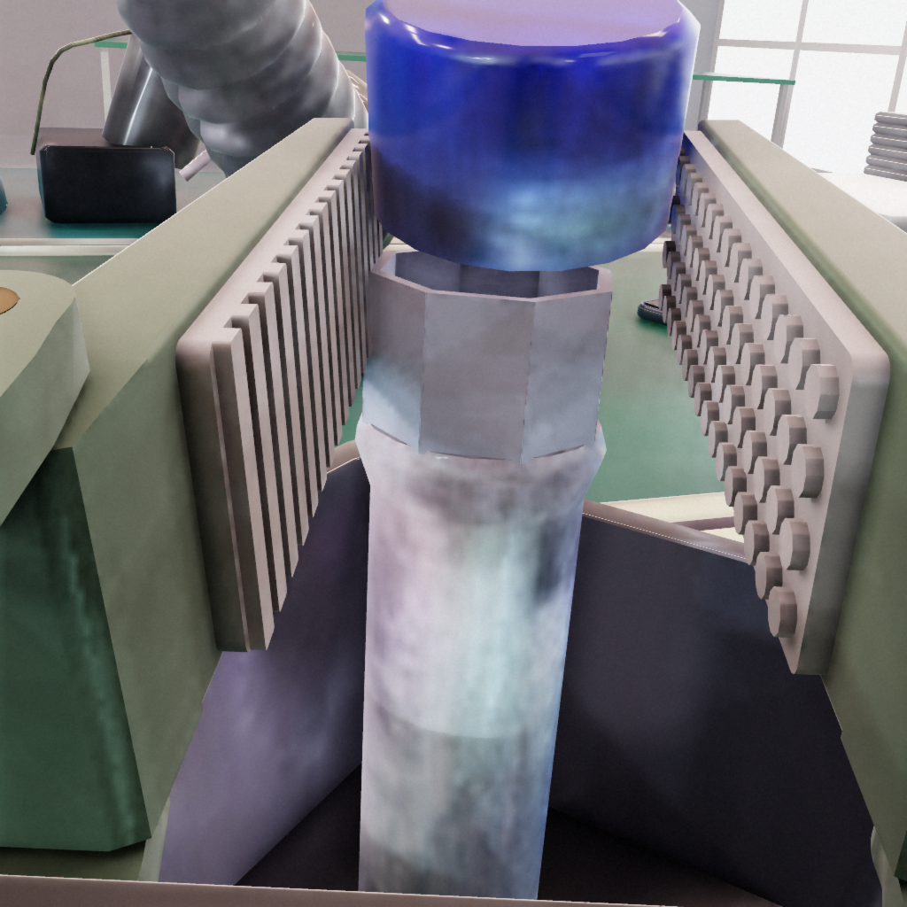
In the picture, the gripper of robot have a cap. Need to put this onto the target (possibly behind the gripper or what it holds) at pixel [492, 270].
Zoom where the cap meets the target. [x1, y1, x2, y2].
[320, 0, 860, 540]
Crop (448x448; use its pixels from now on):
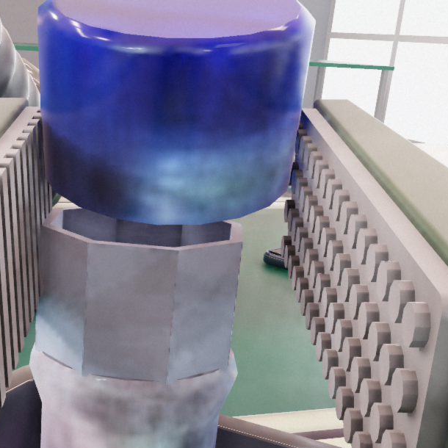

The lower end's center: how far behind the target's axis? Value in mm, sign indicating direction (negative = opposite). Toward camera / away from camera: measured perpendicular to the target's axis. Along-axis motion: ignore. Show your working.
Lower end at [166, 166], target at [143, 223]
Gap along the axis ≈ 7.2 mm
Pushed straight on, it lands at [161, 218]
Its miss has a component of 7.2 px away from the viewer
Scale that way ≈ 1.47 px/mm
Offset = 7.2 / 1.47 = 4.9 mm
So: 4.9

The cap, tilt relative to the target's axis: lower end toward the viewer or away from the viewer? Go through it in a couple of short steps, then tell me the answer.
If it were straight, the cap would be seen about 82° from end-on
It's seen about 66° from end-on
Its tail end leans 82 - 66 = 16° toward the viewer, so its lower end points away from the viewer
So: away

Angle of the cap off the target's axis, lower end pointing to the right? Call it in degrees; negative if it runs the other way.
1
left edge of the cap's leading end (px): [43, 160]
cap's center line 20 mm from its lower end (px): [175, 14]
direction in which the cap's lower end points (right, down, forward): [-0.02, 0.78, 0.62]
